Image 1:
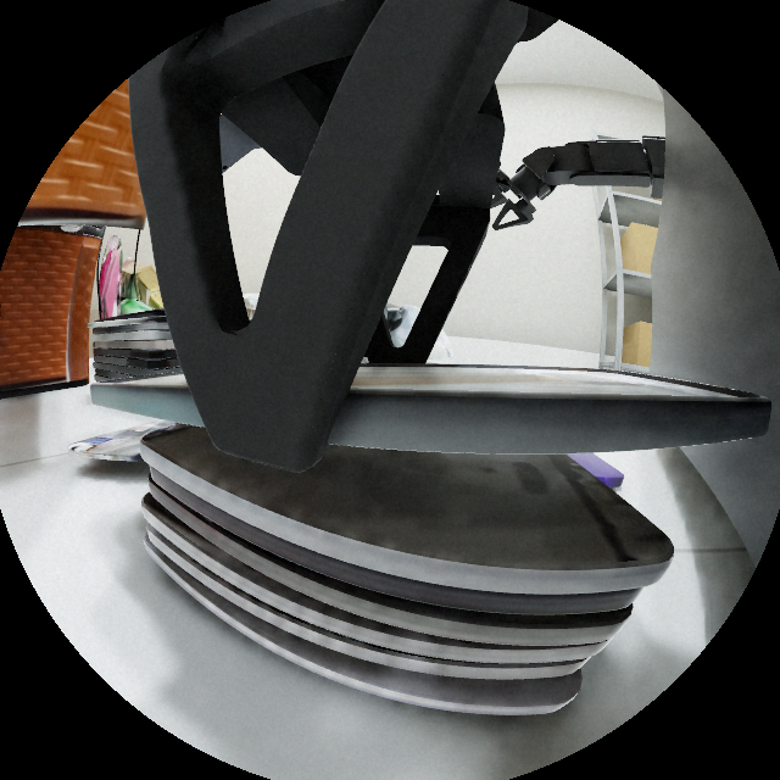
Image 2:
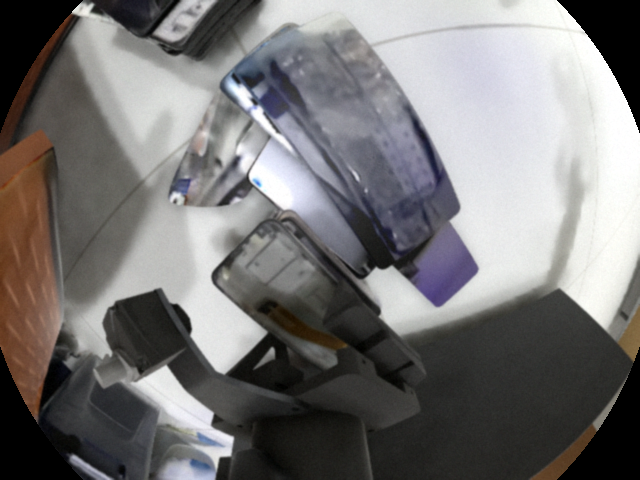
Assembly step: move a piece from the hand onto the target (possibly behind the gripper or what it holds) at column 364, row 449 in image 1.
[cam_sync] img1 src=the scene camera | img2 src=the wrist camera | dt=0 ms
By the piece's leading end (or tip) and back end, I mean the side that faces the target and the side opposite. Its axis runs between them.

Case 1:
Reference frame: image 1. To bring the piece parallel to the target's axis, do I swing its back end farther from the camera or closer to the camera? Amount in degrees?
Closer, 1.2 deg
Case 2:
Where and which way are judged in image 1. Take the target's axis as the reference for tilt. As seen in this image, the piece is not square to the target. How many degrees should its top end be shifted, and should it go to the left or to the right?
5.1 degrees, to the right
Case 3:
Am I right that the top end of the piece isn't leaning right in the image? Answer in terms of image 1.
Yes
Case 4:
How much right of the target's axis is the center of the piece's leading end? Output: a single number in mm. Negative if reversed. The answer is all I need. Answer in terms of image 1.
1.9
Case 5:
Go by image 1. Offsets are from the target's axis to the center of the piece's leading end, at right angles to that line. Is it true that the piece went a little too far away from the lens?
No
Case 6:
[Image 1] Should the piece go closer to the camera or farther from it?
Farther
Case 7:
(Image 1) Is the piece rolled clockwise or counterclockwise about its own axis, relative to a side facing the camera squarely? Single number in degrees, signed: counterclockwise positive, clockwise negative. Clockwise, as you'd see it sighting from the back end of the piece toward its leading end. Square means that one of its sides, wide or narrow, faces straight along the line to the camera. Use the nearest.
-16.0
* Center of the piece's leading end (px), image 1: (375, 394)
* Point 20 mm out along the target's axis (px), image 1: (369, 373)
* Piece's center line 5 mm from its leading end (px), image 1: (375, 373)
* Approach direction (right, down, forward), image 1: [-0.08, 0.99, 0.15]
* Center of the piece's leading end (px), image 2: (311, 316)
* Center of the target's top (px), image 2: (311, 300)
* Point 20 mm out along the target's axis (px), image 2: (312, 315)
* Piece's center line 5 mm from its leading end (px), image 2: (311, 319)
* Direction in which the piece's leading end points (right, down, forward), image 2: [0.02, -0.34, 0.94]
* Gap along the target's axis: 15.6 mm
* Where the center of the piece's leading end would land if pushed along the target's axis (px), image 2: (311, 304)
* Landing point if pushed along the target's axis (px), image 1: (371, 455)
